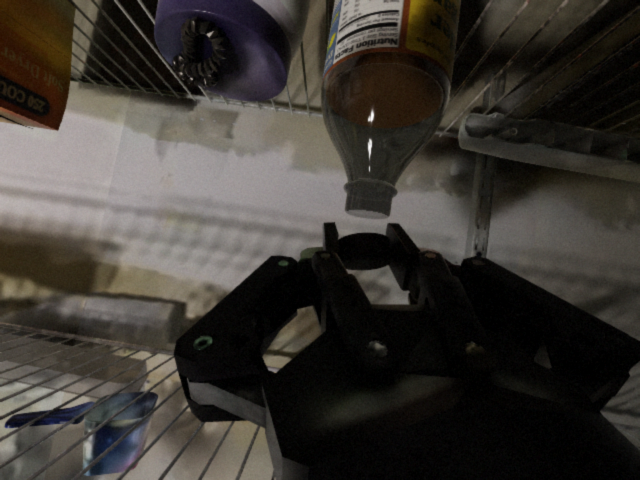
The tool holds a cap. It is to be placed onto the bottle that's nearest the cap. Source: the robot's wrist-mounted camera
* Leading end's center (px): (362, 242)
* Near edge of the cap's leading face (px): (362, 232)
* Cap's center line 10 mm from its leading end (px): (363, 259)
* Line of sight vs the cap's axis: 70 degrees
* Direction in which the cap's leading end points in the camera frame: [-0.01, -0.93, 0.36]
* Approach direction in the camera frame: [0.16, -0.98, 0.08]
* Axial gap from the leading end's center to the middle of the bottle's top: 14.4 mm
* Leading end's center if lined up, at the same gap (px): (362, 241)
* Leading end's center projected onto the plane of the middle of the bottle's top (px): (366, 217)
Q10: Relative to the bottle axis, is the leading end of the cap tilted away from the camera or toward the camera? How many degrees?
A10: 15 degrees away
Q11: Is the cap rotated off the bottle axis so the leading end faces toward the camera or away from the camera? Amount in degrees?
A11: 15 degrees away
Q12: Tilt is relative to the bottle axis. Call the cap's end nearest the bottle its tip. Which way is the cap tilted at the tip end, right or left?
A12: Left
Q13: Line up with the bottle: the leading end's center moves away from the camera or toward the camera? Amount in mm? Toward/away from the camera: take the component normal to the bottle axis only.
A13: Unclear from this view: somewhere between 11.0 mm toward and 2.0 mm away. A closer look or another angle would help.
